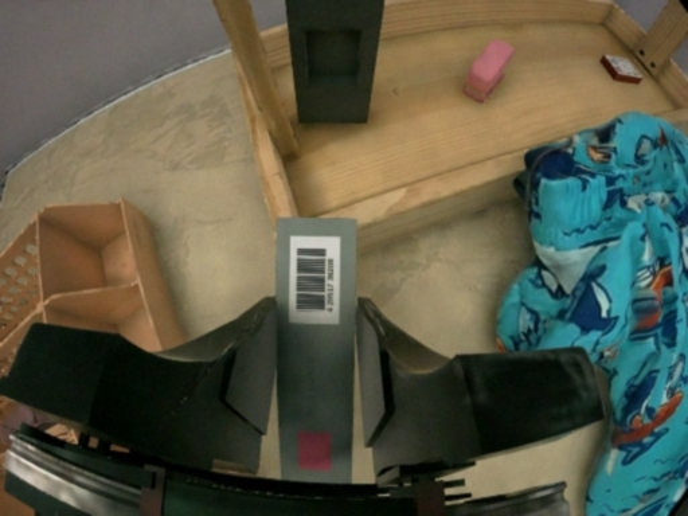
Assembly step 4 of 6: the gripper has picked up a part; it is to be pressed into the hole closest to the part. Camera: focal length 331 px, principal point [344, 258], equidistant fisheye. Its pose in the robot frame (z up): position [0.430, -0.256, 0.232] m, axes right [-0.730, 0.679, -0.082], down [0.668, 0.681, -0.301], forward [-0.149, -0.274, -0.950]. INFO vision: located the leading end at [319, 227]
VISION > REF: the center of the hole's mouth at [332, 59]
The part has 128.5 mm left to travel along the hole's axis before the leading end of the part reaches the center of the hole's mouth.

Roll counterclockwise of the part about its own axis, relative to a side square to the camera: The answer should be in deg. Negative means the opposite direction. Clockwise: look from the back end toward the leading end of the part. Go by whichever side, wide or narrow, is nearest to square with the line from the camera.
3
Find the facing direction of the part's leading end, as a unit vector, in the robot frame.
[-0.69, -0.68, 0.23]
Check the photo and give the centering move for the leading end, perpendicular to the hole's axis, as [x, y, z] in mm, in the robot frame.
[-3.8, 3.5, 0.9]
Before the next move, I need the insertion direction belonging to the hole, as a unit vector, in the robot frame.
[-0.68, -0.74, 0.00]
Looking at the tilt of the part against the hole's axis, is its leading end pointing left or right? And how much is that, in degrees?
1° right
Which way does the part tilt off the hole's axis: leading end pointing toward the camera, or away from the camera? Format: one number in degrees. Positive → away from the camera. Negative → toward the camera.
-14
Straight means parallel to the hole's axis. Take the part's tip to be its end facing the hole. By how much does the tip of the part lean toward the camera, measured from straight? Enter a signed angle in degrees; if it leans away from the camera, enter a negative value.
14°
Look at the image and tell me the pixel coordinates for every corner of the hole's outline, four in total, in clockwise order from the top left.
[303, 28], [362, 29], [357, 87], [307, 86]
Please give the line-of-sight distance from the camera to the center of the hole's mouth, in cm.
24.5 cm
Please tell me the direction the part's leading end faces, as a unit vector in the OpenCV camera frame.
[0.02, -1.00, 0.07]
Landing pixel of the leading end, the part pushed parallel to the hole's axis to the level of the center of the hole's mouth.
[325, 61]
